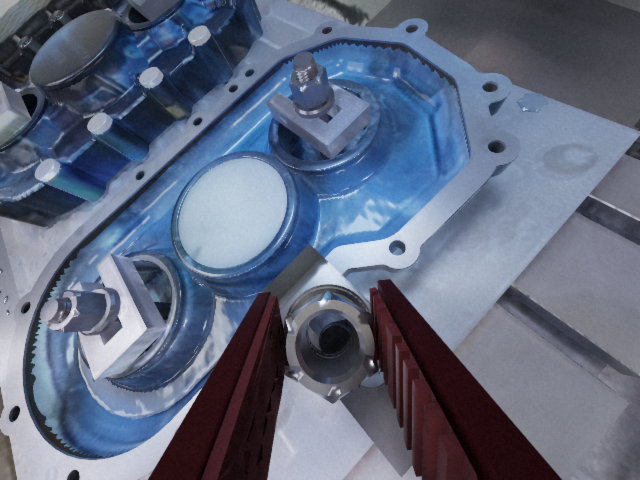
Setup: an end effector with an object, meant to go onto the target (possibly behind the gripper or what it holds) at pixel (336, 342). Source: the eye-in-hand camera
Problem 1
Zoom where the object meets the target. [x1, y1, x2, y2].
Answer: [250, 260, 400, 410]
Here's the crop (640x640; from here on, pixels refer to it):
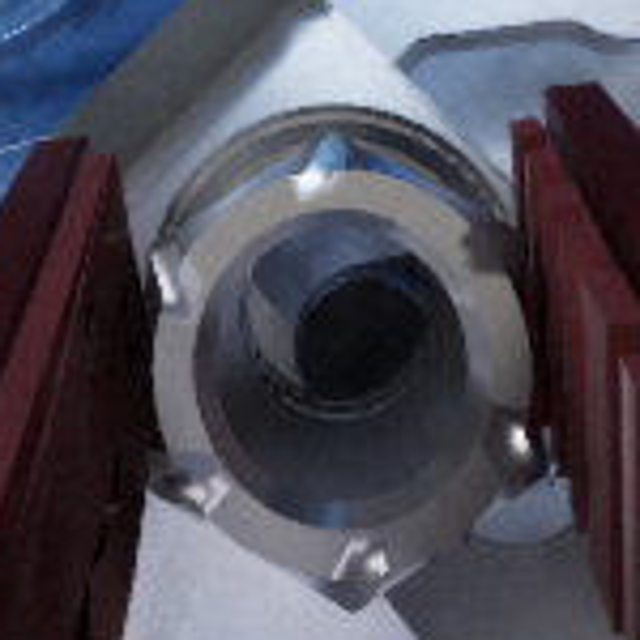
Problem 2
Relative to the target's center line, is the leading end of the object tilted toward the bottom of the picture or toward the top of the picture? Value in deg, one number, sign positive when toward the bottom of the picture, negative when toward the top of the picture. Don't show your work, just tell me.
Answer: -5
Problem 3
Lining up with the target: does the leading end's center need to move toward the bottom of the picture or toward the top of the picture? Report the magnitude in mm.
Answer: 5.0 mm down
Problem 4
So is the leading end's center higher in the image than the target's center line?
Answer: yes
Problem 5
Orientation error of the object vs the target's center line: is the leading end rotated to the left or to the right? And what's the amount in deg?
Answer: 11 deg left
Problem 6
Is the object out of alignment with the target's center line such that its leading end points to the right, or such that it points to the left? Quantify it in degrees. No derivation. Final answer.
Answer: 11 deg left
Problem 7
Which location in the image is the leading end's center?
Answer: (337, 297)
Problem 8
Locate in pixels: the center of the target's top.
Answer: (367, 353)
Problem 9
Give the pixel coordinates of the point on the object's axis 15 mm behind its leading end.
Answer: (339, 331)
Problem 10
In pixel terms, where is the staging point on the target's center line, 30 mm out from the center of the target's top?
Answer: (291, 413)
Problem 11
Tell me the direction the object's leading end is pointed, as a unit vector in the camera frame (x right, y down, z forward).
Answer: [0.03, 0.23, 0.97]
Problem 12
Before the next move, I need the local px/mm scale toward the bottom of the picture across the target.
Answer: 12.3
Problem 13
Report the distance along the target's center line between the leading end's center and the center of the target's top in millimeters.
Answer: Can't tell exactly when looking along the axis: roughly 3 to 14 mm. A side view would settle it.
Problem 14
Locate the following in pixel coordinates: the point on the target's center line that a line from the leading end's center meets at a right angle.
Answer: (354, 363)
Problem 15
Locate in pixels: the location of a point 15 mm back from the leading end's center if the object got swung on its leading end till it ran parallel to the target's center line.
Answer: (298, 311)
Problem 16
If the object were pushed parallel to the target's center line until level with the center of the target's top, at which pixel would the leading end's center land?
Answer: (350, 292)
